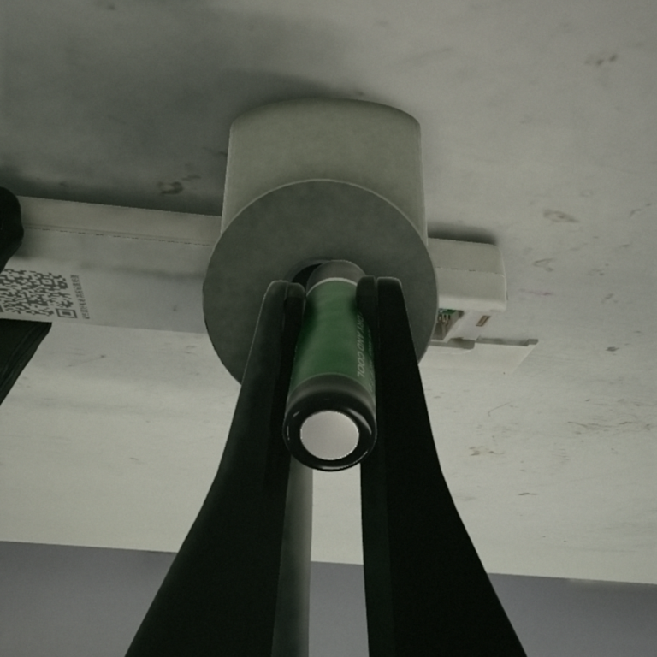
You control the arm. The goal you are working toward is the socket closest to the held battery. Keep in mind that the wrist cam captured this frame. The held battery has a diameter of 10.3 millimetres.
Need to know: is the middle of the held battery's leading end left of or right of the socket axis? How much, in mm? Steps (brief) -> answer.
Leading end at [338, 285], socket at [320, 298]
Gap along the axis ≈ 16.4 mm
Pushed straight in, it lands at [339, 288]
Its miss has a component of 19.4 px right
Scale that way ≈ 5.42 px/mm
Offset = 19.4 / 5.42 = 3.6 mm
Answer: 3.6 mm right
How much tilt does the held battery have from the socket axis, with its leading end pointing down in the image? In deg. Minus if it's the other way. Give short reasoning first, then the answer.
Leading end at [338, 285]
30 mm back along its center line: [333, 373]
If it were straight, that would be at [336, 278]
The difference has a component of 95.7 px down in the image
At about 8.11 px/mm, that's 95.7 / 8.11 = 11.8 mm
Its back end leans asin(11.8 / 30) = 23° that way, so its leading end points up in the image
Answer: -23
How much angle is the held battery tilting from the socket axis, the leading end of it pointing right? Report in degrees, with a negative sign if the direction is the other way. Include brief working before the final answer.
Leading end at [338, 285]
30 mm back along its center line: [333, 373]
If it were straight, that would be at [336, 278]
The difference has a component of 3.1 px left
At about 8.12 px/mm, that's 3.1 / 8.12 = 0.4 mm
Its back end leans asin(0.4 / 30) = 1° that way, so its leading end points right
Answer: 1
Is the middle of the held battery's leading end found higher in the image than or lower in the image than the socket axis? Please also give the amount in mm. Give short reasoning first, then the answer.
Leading end at [338, 285], socket at [320, 298]
Gap along the axis ≈ 16.4 mm
Pushed straight in, it lands at [339, 288]
Its miss has a component of 9.9 px up in the image
Scale that way ≈ 5.43 px/mm
Offset = 9.9 / 5.43 = 1.8 mm
Answer: 1.8 mm higher
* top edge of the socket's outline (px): [320, 259]
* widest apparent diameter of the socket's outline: 76 px
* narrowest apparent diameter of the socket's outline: 75 px
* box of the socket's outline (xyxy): [282, 259, 358, 336]
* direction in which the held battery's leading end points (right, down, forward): [0.03, -0.42, 0.91]
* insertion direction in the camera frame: [0.02, -0.03, 1.00]
